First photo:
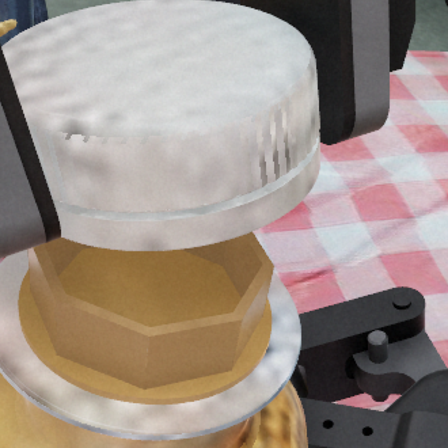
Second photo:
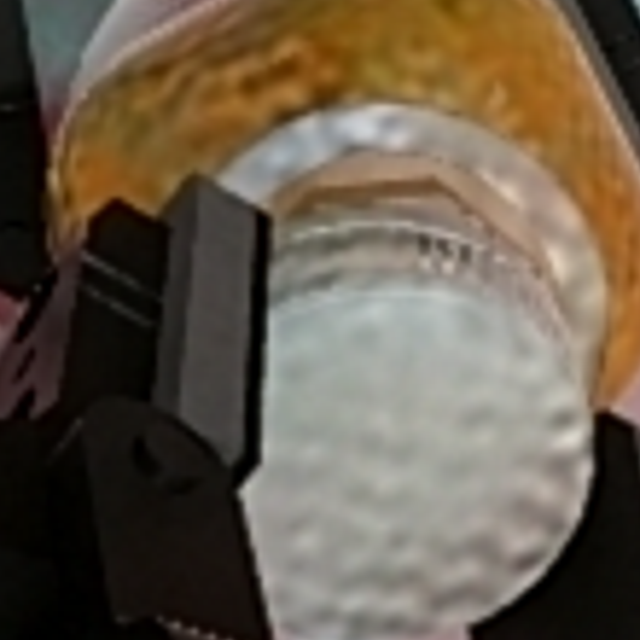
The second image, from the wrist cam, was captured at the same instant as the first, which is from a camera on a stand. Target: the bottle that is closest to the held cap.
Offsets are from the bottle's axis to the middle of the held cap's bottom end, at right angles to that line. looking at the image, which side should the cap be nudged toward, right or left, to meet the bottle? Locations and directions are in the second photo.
right

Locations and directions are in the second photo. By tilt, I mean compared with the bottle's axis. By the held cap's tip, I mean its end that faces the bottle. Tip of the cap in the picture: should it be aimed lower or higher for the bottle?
lower

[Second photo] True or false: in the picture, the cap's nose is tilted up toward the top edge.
True

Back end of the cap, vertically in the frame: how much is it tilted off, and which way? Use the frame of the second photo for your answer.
15°, down
